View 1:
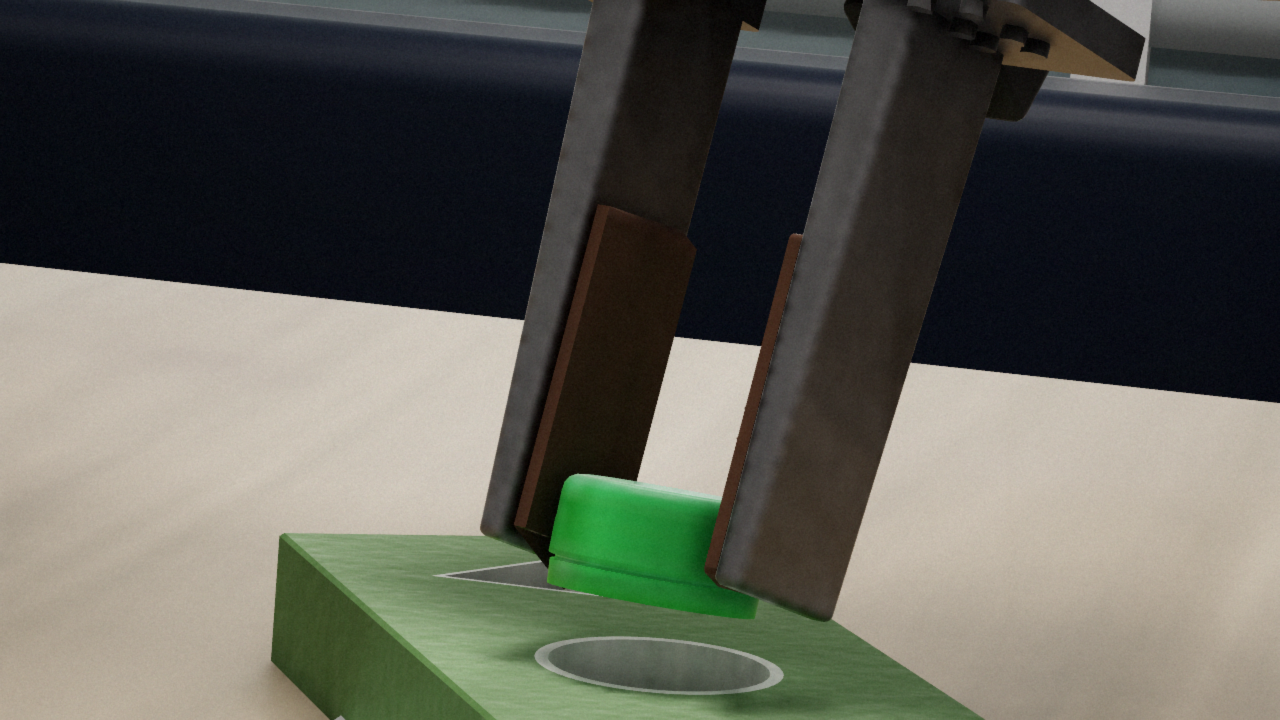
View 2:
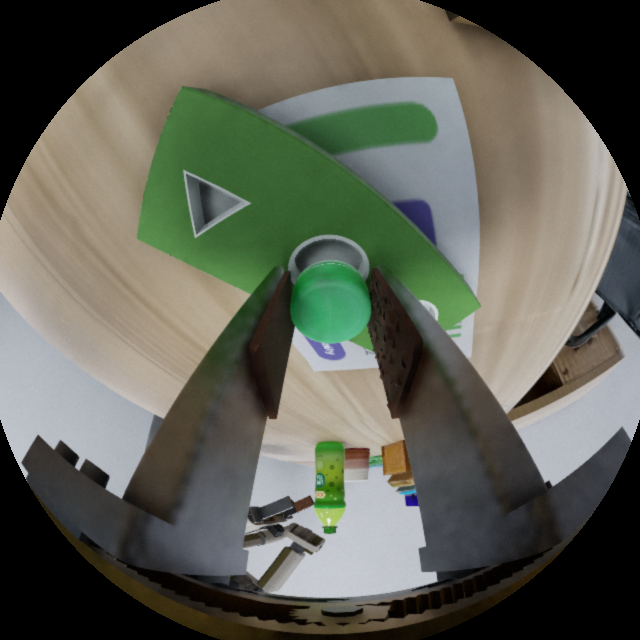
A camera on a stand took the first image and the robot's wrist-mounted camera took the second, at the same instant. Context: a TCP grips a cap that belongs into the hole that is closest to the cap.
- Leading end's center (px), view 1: (650, 600)
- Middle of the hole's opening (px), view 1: (659, 664)
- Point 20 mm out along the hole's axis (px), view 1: (670, 523)
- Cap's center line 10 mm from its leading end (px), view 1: (663, 528)
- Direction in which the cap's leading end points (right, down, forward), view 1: [-0.17, 0.98, 0.00]
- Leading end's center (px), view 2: (330, 292)
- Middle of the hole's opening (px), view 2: (328, 270)
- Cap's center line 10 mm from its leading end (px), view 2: (330, 307)
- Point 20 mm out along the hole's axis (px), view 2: (329, 303)
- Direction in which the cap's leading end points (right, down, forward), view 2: [0.02, -0.62, 0.79]
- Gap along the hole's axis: 9.8 mm
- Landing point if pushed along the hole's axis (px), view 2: (329, 278)
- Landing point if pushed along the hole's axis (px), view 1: (645, 669)

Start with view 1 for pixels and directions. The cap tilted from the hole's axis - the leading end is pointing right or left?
Left

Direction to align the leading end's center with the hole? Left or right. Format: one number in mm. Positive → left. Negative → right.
-1.8

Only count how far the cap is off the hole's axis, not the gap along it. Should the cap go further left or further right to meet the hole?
right

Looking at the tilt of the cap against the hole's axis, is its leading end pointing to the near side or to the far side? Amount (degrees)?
Near side, 9.1°

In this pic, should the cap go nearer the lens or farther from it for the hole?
Farther

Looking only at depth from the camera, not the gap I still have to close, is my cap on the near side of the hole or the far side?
It's on the near side.
